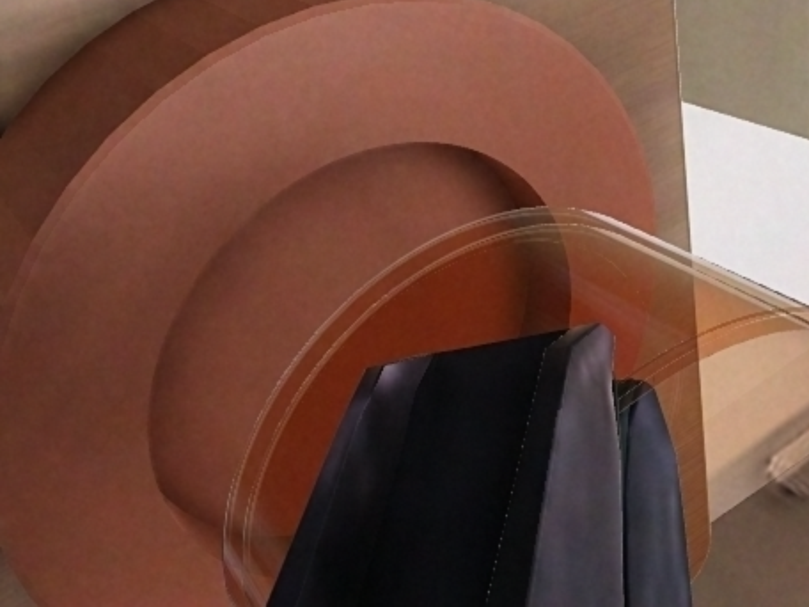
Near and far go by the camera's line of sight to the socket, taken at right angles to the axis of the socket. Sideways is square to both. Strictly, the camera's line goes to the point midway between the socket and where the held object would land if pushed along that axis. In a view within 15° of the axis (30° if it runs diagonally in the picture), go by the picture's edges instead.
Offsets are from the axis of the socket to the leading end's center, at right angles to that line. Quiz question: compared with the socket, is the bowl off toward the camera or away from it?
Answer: Toward it
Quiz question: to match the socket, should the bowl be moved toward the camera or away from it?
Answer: Away from it
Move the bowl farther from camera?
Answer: Yes
